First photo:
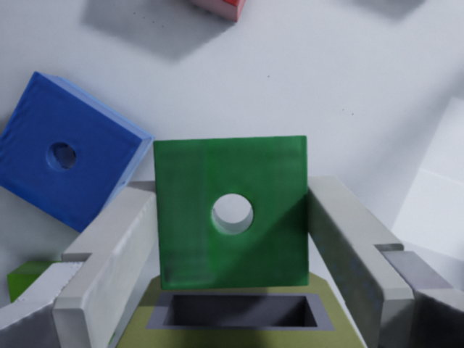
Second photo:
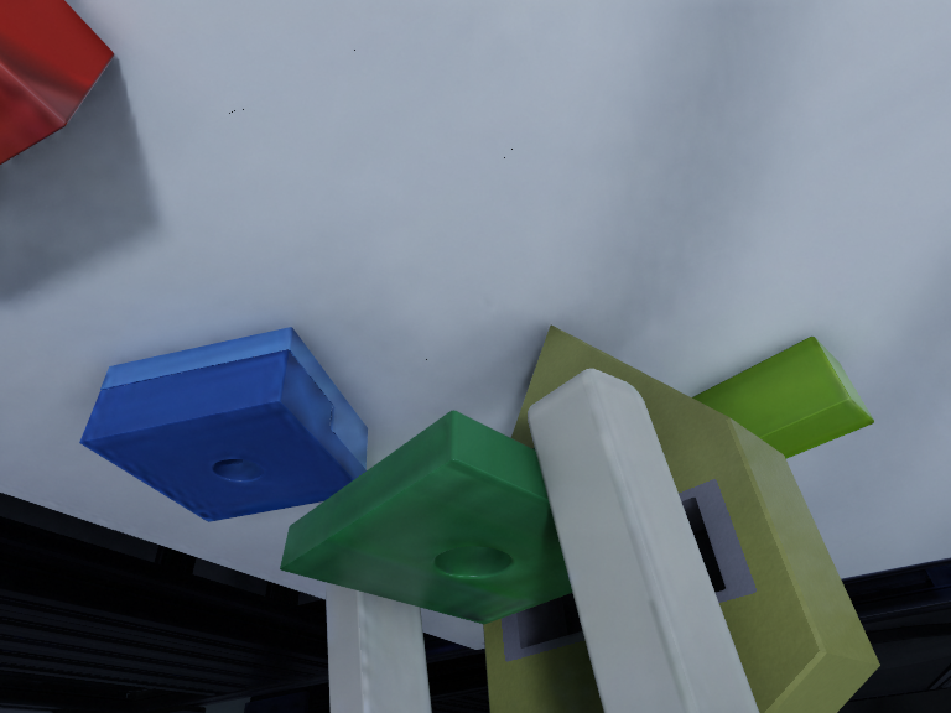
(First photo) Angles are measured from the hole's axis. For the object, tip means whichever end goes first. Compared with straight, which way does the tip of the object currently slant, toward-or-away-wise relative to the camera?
Toward the camera

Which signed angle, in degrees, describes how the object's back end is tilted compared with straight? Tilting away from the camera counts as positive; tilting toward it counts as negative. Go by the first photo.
+5°

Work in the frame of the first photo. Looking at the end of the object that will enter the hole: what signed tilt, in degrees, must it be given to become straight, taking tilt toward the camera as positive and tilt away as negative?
-5°

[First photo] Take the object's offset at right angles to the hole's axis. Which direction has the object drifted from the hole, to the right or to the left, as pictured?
It has drifted to the left.

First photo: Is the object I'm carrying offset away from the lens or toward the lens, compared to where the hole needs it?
It's offset away from the lens.

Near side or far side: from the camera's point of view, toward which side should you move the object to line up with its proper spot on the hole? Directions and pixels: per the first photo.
Near side

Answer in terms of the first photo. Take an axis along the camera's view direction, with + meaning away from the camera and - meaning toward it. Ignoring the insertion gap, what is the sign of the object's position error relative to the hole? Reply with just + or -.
+

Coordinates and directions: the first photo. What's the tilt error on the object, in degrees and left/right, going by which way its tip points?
2° right

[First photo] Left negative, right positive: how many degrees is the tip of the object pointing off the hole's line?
2°
